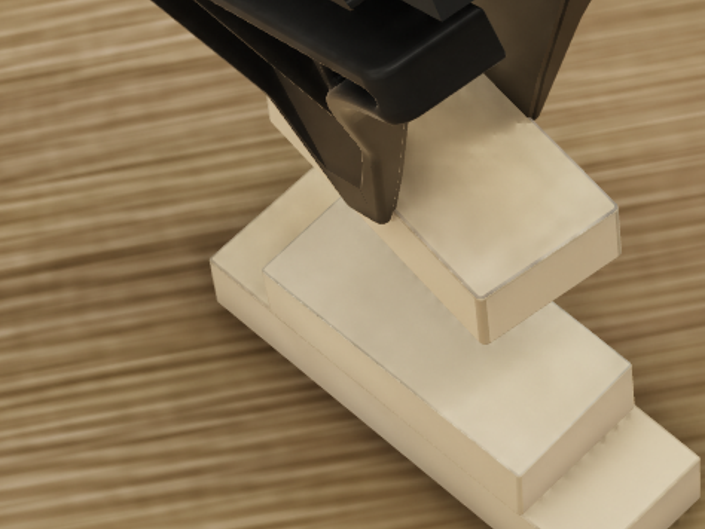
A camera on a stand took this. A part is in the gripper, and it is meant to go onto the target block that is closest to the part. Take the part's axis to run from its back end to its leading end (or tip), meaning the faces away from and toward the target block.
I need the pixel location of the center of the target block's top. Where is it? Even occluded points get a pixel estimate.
(446, 316)
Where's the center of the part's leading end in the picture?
(443, 185)
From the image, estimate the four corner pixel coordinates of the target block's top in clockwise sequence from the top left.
(257, 269), (376, 159), (638, 364), (518, 479)
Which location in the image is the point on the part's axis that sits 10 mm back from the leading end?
(440, 152)
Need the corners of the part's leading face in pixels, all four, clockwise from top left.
(267, 119), (404, 28), (624, 253), (484, 348)
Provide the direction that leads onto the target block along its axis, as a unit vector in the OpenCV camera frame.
[0.11, 0.48, 0.87]
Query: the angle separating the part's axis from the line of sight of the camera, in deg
34
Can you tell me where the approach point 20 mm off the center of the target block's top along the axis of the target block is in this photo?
(441, 258)
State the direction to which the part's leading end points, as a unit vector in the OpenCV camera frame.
[0.12, 0.53, 0.84]
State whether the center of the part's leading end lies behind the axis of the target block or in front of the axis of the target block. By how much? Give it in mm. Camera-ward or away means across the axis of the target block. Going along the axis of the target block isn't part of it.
11.5 mm behind
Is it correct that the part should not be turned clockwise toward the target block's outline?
Yes
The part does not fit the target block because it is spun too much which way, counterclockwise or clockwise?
clockwise
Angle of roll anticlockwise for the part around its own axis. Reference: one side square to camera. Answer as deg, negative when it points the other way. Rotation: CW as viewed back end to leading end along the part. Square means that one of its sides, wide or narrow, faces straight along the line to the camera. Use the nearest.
+33
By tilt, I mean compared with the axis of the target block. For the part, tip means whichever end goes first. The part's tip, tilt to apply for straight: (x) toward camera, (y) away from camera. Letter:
y
